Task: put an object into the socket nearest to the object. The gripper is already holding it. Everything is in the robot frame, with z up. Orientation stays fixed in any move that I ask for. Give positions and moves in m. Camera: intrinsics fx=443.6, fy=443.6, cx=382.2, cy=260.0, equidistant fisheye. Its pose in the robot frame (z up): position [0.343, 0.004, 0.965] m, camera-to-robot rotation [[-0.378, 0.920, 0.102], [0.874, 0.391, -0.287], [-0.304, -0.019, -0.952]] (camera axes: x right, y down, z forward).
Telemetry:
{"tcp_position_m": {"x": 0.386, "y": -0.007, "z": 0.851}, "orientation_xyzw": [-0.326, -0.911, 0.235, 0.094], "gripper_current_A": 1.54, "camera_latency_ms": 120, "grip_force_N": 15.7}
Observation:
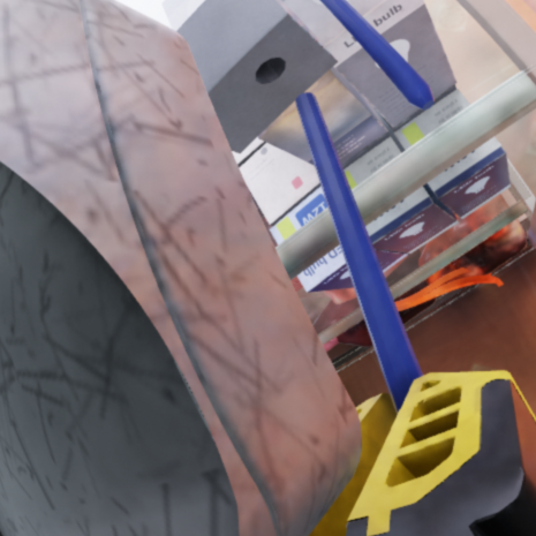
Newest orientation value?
[-0.326, -0.911, 0.235, 0.094]
